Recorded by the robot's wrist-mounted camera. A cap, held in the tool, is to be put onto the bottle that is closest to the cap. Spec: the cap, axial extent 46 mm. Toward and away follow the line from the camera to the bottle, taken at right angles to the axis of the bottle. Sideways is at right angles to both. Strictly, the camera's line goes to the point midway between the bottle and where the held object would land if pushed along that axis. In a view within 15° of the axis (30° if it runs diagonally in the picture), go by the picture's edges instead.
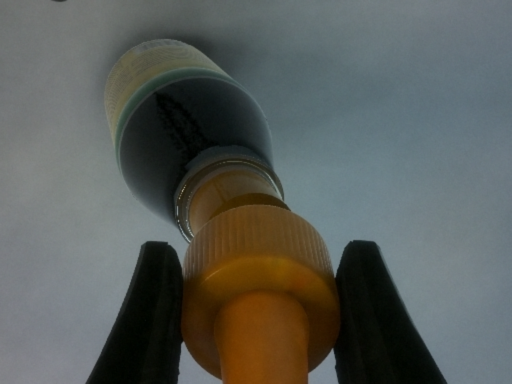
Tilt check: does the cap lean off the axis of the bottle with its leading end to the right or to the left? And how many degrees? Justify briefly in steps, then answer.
Leading end at (256, 270)
30 mm back along its center line: (264, 364)
If it were straight, that would be at (309, 361)
The difference has a component of 39.8 px to the left
At about 6.05 px/mm, that's 39.8 / 6.05 = 6.6 mm
Its rear end leans asin(6.6 / 30) = 13° that way, so its leading end points to the right
Answer: right, 13°
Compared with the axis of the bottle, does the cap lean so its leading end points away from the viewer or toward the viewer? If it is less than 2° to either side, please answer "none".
away
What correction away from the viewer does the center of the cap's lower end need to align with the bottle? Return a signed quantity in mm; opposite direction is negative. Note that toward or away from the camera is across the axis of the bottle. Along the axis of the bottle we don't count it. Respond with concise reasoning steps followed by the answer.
Leading end at (256, 270), bottle at (249, 238)
Gap along the axis ≈ 22.4 mm
Pushed straight on, it lands at (230, 224)
Its miss has a component of 22.1 px toward the viewer
Scale that way ≈ 3.4 px/mm
Offset = 22.1 / 3.4 = 6.5 mm
Answer: +6.5
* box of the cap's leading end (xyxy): [183, 203, 330, 330]
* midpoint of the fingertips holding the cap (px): (260, 268)
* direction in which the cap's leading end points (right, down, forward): [-0.04, -0.39, 0.92]
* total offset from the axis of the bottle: 6.9 mm
